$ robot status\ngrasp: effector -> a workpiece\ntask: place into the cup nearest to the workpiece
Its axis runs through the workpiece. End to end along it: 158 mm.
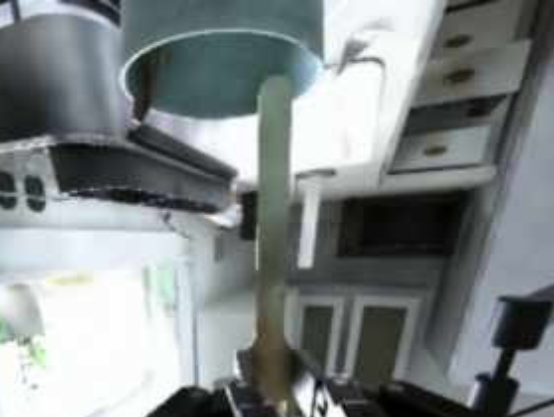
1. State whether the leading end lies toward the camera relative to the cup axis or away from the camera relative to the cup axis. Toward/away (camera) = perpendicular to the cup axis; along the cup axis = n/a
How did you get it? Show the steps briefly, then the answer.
Leading end at (276, 76), cup at (220, 86)
Gap along the axis ≈ 1.7 mm
Pushed straight in, it lands at (276, 71)
Its miss has a component of 11.2 px toward the camera
Scale that way ≈ 1.03 px/mm
Offset = 11.2 / 1.03 = 10.9 mm
So: toward
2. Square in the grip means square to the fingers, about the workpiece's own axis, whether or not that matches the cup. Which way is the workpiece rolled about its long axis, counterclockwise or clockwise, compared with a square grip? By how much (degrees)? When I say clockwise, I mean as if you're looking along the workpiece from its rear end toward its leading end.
Unclear from this view: probably between 10° clockwise and 17° counterclockwise. I'd look again from closer, or from another side.
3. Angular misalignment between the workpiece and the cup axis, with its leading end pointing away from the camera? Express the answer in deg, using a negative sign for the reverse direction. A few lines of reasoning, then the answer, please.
If it were straight, the workpiece would be seen about 71° from end-on
It's seen about 64° from end-on
Its rear end leans 71 - 64 = 7° toward the camera, so its leading end points away from the camera
So: 7
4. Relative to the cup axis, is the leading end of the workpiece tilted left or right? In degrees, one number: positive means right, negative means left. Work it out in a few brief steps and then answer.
Leading end at (276, 76)
50 mm back along its center line: (273, 208)
If it were straight, that would be at (269, 210)
The difference has a component of 2.5 px right
At about 2.16 px/mm, that's 2.5 / 2.16 = 1.2 mm
Its rear end leans asin(1.2 / 50) = 1° that way, so its leading end points left
So: -1
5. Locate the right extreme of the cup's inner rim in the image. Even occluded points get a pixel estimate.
(318, 79)
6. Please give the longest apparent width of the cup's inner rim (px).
194 px
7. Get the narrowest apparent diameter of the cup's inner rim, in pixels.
87 px
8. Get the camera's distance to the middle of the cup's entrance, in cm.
20.0 cm
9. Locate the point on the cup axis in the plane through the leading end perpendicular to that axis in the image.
(220, 91)
